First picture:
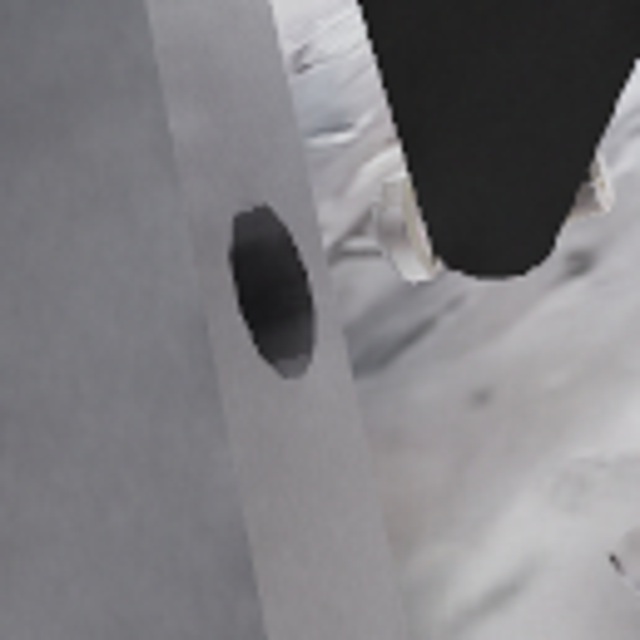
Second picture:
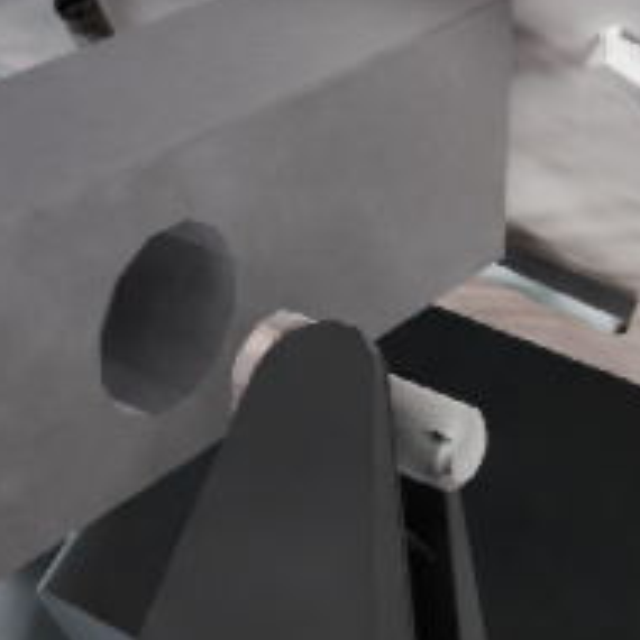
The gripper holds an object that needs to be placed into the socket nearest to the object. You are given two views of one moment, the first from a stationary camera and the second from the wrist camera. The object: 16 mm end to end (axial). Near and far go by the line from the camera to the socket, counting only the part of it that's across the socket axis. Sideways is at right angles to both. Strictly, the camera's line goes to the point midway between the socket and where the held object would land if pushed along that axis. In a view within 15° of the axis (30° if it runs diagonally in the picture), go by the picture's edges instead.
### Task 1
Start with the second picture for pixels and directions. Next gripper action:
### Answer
It's lined up and straight, so slide it straight in.
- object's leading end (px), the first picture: (383, 234)
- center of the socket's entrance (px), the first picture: (275, 288)
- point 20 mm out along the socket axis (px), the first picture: (547, 213)
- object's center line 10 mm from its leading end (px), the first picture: (520, 197)
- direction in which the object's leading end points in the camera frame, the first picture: [-0.93, 0.27, 0.26]
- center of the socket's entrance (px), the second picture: (170, 318)
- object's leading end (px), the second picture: (253, 363)
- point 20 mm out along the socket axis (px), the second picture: (422, 421)
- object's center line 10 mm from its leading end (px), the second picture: (385, 418)
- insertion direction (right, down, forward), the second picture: [-0.79, -0.19, 0.58]
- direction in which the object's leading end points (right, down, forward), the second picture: [-0.80, -0.20, 0.57]
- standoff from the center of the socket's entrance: 8.5 mm
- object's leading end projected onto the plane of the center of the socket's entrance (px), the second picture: (152, 321)
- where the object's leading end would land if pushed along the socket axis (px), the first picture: (273, 265)
